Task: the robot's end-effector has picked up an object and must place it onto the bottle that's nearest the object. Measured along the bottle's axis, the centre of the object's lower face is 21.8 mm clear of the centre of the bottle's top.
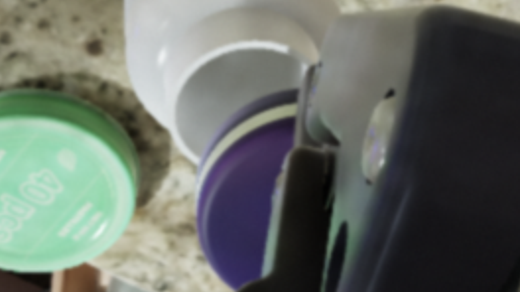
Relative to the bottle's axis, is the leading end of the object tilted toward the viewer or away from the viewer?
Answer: Away
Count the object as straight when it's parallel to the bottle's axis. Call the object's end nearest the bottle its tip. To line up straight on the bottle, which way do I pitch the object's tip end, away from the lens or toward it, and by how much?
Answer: Toward the lens, 8.3°
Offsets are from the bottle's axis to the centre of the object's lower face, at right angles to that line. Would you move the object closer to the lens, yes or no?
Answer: Yes
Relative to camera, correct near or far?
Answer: Near
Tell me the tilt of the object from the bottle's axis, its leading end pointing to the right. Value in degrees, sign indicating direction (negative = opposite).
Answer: 1.9
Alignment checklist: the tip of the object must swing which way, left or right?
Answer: left
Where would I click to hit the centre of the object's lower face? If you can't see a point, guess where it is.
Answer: (302, 182)
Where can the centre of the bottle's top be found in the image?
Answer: (249, 112)
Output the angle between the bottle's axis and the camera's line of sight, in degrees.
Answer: 35.8°
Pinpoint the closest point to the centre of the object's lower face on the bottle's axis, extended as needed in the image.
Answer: (263, 179)
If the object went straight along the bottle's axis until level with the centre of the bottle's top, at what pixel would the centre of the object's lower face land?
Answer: (285, 115)
